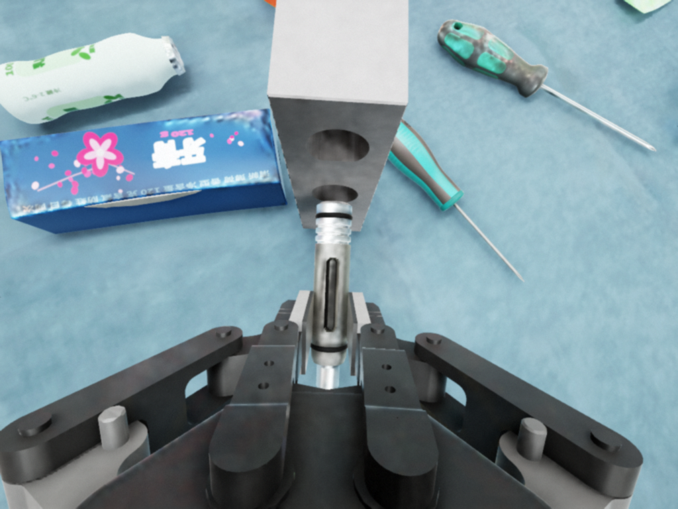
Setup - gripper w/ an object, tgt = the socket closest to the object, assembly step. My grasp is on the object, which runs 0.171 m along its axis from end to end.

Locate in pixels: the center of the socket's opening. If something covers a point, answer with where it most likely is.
[334, 194]

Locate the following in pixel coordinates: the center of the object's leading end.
[334, 203]

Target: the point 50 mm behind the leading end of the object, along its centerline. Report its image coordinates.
[330, 305]

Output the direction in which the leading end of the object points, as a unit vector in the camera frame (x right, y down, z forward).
[0.04, -1.00, 0.02]

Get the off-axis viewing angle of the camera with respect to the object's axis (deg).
80 degrees

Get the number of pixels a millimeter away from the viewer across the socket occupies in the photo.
0.8

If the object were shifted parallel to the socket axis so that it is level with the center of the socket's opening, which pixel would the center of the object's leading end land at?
[335, 191]

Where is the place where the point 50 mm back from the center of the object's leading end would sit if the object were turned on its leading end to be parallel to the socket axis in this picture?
[329, 306]

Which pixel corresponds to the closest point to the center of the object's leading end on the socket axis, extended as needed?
[334, 206]

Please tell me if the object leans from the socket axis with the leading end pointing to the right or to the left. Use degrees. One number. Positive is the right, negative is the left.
-1

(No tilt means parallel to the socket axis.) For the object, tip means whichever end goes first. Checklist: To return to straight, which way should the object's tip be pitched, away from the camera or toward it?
The tip should be pitched 11° away from the camera.

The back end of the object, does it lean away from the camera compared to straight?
Yes

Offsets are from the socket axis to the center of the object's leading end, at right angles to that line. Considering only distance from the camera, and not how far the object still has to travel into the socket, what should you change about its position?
Move it farther from the camera

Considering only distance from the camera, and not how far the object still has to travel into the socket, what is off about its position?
It is too close to the camera

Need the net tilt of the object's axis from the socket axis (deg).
11 degrees
